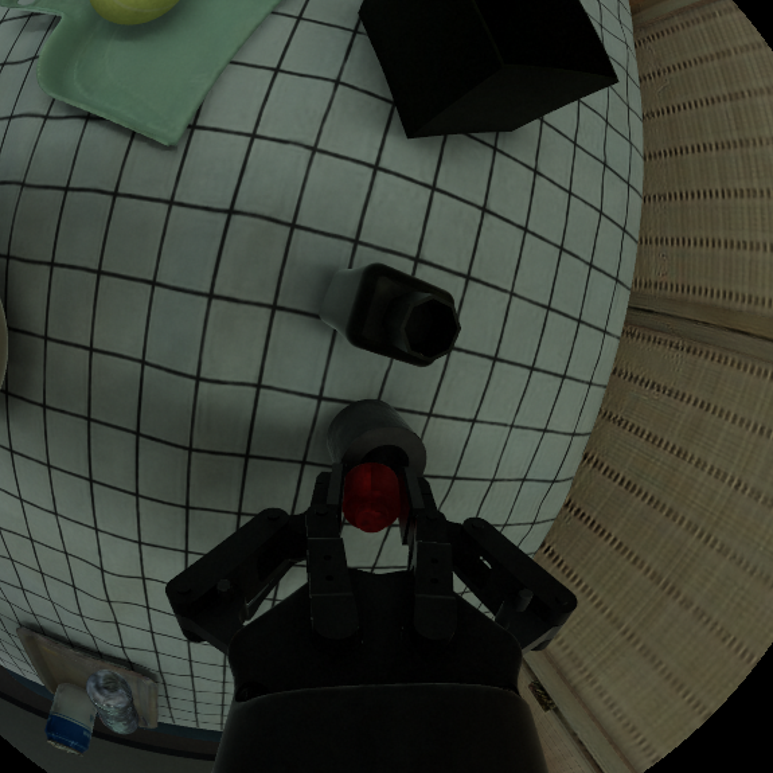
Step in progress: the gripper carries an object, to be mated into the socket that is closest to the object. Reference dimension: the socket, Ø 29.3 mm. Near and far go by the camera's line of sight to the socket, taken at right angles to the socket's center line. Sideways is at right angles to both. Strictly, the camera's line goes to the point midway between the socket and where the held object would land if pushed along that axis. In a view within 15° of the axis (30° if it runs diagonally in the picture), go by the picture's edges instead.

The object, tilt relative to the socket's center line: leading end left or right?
Right

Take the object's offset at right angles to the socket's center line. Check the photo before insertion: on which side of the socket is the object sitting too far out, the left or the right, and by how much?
The left, 10.1 mm

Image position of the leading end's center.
[371, 483]

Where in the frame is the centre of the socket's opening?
[384, 468]

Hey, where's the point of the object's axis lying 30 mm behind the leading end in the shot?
[372, 522]

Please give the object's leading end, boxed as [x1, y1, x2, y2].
[343, 461, 397, 504]

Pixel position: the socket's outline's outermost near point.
[374, 448]

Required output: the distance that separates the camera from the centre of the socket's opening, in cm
20.0 cm

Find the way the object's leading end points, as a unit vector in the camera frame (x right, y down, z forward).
[0.04, -0.26, 0.96]

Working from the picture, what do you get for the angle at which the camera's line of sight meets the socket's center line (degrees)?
36°

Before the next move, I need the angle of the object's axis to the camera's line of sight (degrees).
37°

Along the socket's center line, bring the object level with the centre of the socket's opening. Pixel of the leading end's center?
[366, 474]

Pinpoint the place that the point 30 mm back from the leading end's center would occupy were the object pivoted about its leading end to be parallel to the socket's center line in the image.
[388, 518]
